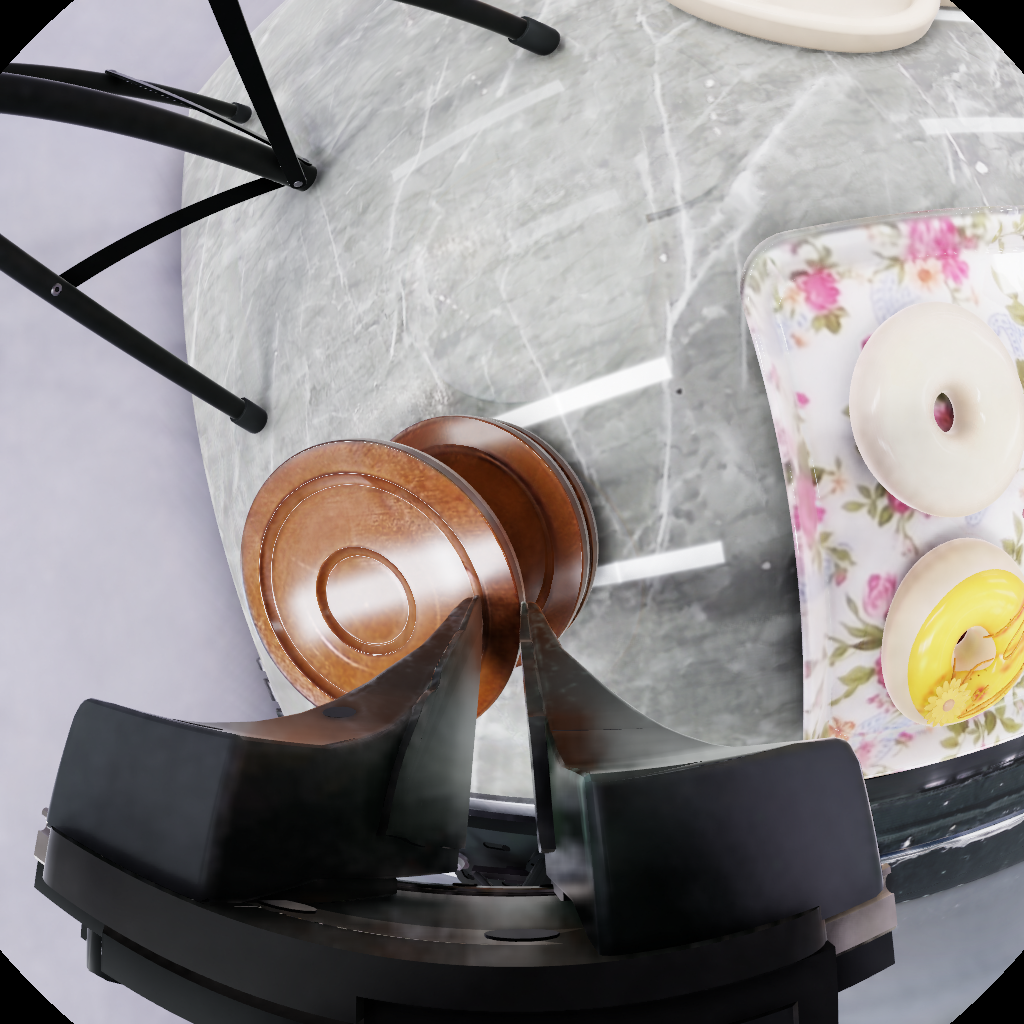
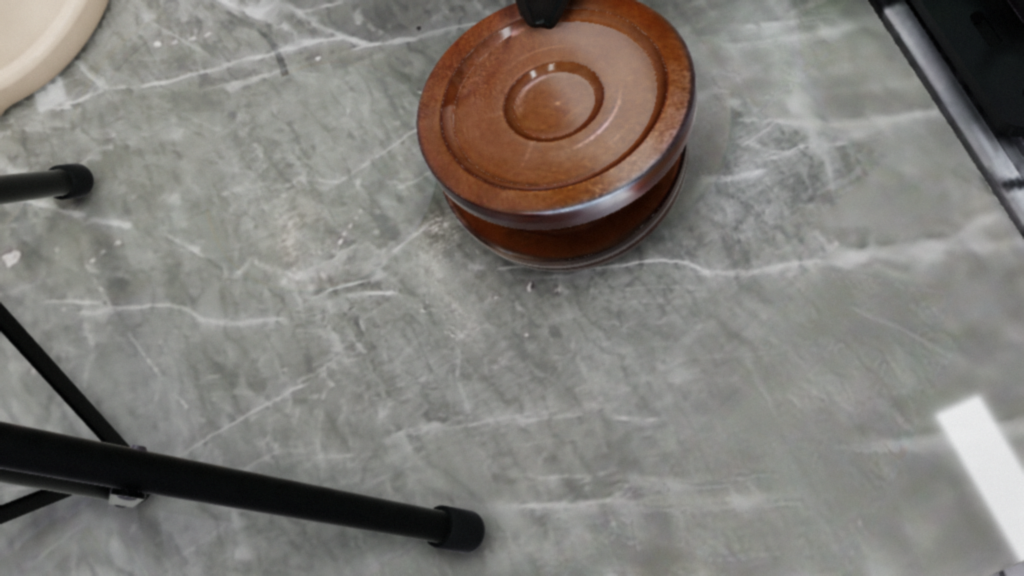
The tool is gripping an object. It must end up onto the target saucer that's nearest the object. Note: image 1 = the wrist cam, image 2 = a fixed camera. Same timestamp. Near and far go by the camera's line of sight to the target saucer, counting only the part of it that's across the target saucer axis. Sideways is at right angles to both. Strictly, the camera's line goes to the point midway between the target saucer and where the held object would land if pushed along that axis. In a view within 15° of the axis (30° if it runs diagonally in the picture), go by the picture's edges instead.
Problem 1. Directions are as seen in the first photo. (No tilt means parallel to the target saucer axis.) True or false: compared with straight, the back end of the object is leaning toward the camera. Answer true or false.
true
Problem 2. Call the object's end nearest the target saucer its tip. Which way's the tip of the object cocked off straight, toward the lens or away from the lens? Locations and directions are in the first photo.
Away
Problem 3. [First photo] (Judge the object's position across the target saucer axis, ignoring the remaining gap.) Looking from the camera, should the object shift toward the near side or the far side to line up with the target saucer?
Near side
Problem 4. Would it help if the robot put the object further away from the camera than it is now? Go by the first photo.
No
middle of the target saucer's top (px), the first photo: (452, 551)
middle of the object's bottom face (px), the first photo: (374, 595)
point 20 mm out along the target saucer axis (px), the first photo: (425, 564)
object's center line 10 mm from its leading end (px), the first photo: (360, 605)
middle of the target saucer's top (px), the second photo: (558, 140)
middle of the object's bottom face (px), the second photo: (557, 114)
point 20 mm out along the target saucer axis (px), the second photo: (549, 121)
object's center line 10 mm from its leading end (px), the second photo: (552, 98)
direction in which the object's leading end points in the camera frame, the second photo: [0.25, 0.49, 0.84]
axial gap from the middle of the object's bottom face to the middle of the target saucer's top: 41.2 mm
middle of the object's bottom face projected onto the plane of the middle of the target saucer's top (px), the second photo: (575, 155)
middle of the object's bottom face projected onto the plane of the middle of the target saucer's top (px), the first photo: (436, 565)
